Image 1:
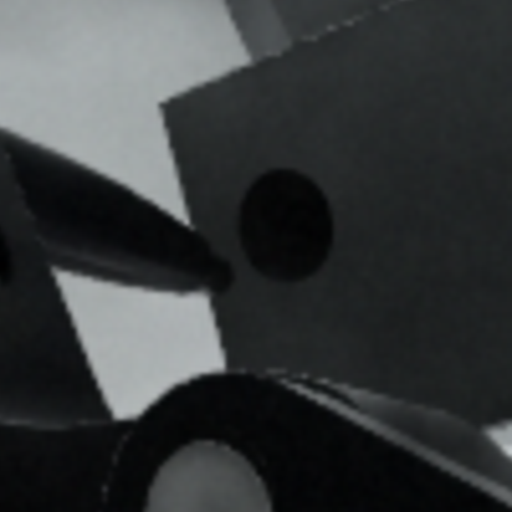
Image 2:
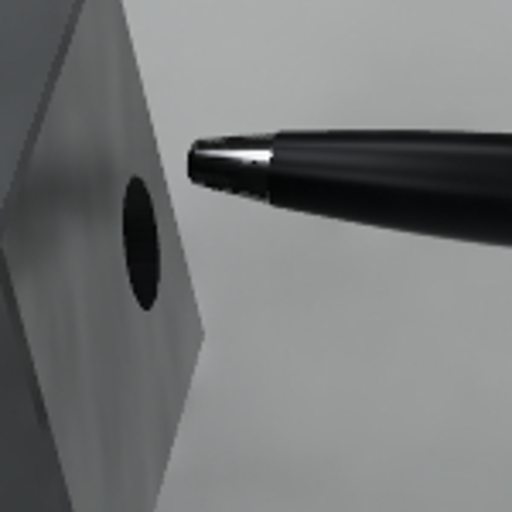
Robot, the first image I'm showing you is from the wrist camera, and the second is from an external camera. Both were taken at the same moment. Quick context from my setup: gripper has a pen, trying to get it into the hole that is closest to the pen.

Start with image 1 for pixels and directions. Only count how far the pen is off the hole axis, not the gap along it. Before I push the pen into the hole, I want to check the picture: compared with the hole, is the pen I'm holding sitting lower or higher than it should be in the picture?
lower

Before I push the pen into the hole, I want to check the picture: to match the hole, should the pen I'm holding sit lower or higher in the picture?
higher

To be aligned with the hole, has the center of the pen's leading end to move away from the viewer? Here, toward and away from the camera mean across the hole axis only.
no

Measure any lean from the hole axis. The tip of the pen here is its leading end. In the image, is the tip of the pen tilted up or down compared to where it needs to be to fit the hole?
down

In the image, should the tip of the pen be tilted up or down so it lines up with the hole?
up
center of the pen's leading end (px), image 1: (220, 276)
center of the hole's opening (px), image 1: (284, 225)
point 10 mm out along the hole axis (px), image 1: (229, 221)
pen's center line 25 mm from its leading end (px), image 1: (73, 217)
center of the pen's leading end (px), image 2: (190, 161)
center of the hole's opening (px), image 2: (141, 242)
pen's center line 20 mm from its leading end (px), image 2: (445, 185)
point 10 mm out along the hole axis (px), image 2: (268, 231)
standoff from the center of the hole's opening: 3 mm
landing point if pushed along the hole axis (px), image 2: (147, 165)
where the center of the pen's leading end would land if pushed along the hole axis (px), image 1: (239, 276)

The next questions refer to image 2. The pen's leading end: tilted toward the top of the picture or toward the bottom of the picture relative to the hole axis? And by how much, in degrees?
up, 11 deg

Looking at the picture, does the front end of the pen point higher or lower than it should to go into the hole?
higher
